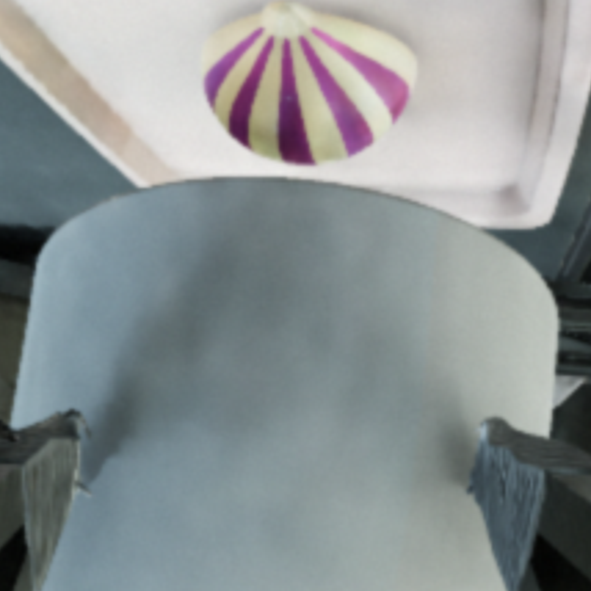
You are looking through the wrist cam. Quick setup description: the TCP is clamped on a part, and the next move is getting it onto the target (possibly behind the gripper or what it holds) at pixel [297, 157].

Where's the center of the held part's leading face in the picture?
[294, 320]

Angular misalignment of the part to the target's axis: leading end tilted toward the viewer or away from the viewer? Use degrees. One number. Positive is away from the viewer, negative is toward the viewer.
15

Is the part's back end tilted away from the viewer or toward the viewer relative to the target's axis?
toward

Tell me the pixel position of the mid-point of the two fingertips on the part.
[281, 440]

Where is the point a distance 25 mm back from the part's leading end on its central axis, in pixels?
[283, 418]

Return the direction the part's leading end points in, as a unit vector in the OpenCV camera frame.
[0.14, -0.89, 0.43]

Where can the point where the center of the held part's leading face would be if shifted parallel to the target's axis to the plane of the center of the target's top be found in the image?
[312, 159]

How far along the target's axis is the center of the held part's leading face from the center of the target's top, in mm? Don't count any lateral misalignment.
41.4 mm

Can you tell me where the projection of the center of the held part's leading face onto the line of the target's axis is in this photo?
[278, 318]

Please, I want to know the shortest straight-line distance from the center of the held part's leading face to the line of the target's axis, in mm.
3.9
